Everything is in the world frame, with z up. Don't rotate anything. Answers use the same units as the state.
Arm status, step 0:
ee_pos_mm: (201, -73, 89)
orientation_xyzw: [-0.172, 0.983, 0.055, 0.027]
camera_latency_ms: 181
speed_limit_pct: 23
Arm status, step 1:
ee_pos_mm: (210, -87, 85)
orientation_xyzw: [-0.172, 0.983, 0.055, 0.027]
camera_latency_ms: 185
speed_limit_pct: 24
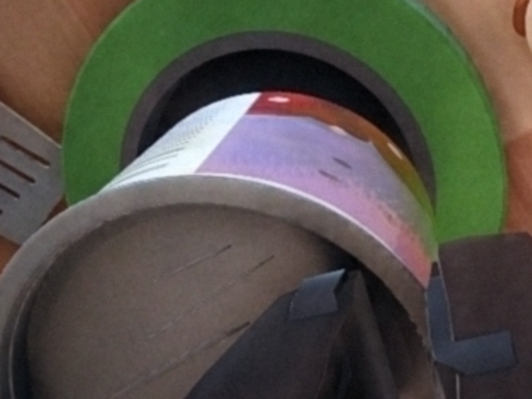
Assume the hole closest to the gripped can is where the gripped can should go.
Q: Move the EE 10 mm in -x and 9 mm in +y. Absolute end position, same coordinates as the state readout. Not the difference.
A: (200, -78, 85)
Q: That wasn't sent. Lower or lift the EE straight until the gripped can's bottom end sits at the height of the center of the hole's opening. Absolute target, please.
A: (210, -87, 64)
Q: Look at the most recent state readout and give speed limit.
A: 24%
